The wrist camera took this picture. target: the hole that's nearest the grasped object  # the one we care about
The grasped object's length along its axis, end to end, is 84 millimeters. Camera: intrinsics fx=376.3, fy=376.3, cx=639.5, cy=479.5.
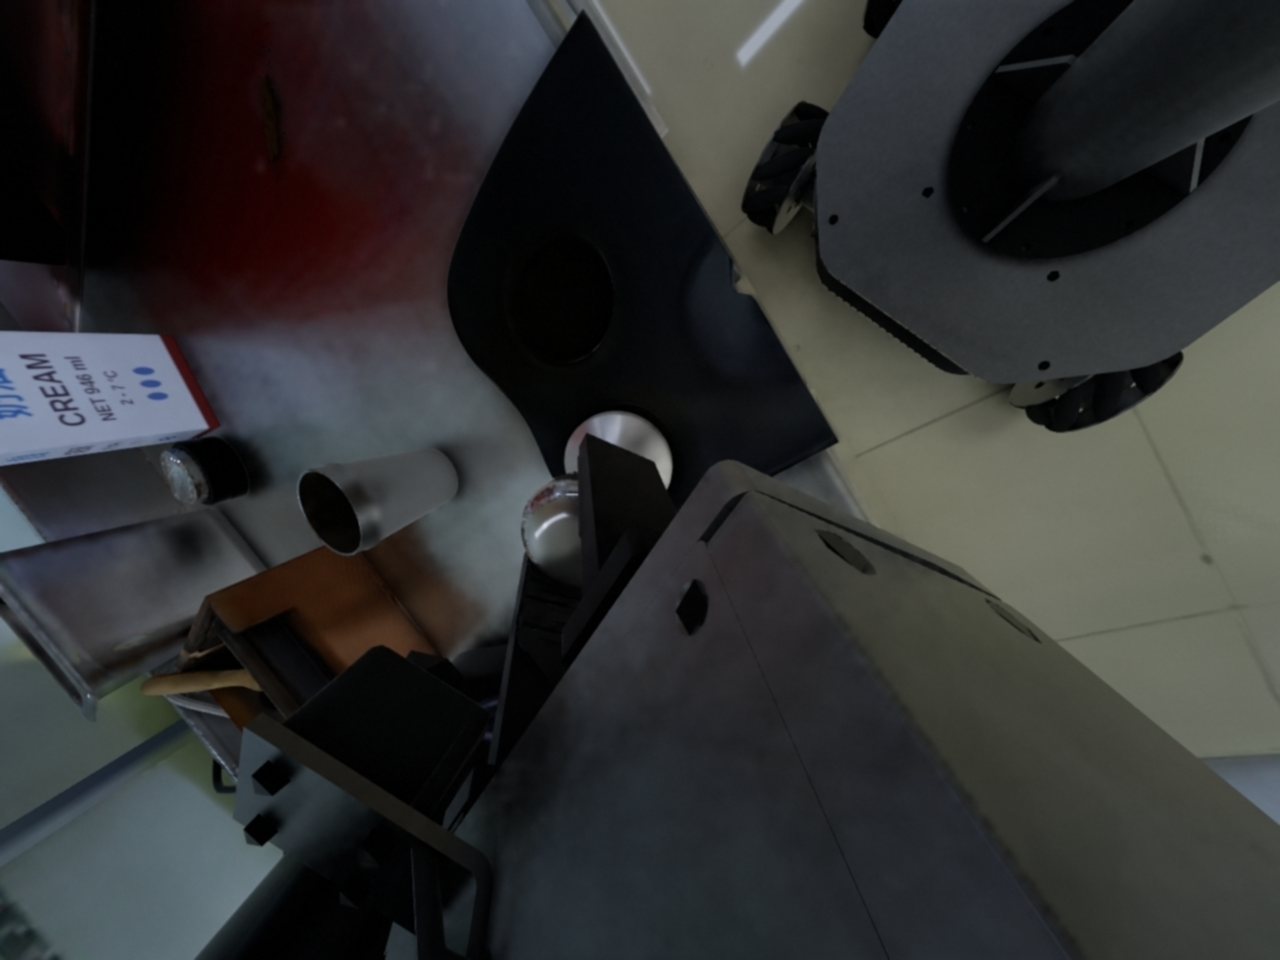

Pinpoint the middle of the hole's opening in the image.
(625, 460)
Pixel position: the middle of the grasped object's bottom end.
(619, 463)
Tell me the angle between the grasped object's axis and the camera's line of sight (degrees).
22
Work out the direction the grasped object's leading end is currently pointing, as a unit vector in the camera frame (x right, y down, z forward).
[0.14, -0.37, 0.92]
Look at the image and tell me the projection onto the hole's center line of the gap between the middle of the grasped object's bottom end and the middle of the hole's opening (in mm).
9.0
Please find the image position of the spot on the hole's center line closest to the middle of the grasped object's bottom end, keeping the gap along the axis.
(618, 464)
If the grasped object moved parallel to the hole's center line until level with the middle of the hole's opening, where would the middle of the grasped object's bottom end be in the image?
(625, 459)
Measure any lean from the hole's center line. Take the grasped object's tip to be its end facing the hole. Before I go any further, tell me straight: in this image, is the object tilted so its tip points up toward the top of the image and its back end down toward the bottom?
Yes
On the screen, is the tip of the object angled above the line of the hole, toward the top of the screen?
Yes
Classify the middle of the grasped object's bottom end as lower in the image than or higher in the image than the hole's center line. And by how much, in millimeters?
0.4 mm higher
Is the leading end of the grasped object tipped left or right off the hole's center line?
Left
